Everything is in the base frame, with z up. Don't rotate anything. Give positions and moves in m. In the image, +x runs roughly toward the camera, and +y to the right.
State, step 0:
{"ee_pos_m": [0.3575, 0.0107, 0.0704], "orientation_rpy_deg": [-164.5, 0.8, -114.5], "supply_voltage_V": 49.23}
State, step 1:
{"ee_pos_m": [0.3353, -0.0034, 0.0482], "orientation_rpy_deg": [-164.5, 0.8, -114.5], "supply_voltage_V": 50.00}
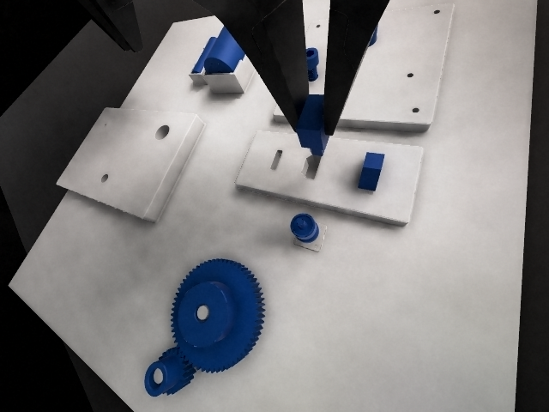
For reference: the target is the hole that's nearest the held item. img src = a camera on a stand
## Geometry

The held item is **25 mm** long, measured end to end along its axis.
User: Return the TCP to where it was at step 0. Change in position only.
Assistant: [0.0222, 0.0141, 0.0222]

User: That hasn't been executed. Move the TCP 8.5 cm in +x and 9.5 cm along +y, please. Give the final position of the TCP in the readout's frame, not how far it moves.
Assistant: [0.4203, 0.0916, 0.0482]
